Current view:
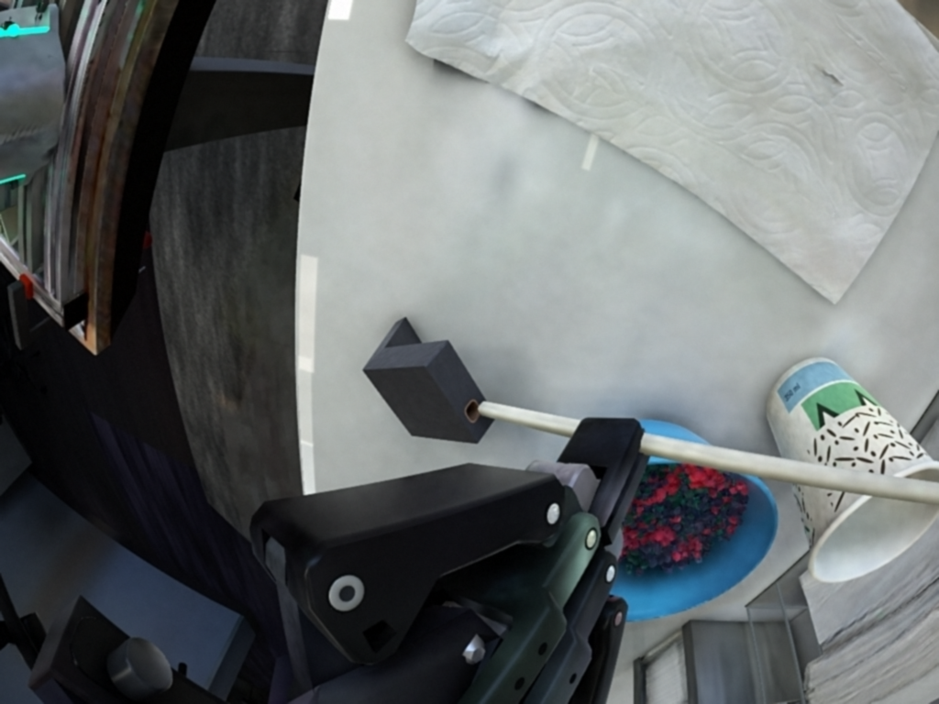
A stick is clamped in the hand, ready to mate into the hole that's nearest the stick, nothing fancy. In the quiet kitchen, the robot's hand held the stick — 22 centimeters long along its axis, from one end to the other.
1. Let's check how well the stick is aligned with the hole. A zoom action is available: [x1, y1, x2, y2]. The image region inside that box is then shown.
[450, 360, 550, 460]
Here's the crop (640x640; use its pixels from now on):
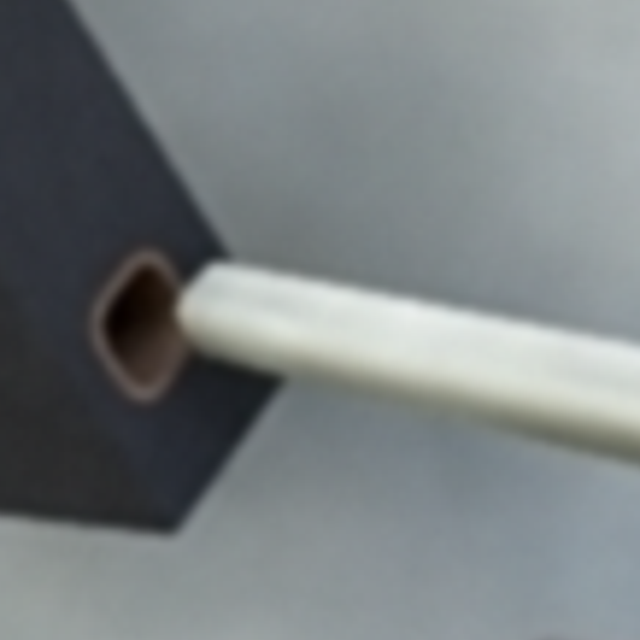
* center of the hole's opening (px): [146, 325]
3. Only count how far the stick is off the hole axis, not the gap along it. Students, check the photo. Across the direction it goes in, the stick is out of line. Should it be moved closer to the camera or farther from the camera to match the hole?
Closer
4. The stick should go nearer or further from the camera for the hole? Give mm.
Nearer, 3.0 mm.
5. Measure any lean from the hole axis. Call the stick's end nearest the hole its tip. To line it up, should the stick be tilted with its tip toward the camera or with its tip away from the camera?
Tilt it 9° with its tip toward the camera.
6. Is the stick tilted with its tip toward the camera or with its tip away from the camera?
It's tilted 9° with its tip away from the camera.
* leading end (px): [209, 308]
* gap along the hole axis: 3.1 mm
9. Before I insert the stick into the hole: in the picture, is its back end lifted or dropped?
Dropped
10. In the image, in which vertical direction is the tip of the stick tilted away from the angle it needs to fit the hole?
Up
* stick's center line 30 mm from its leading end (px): [505, 376]
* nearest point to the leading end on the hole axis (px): [178, 327]
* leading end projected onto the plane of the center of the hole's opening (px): [177, 307]
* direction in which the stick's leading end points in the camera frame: [-0.57, -0.04, 0.82]
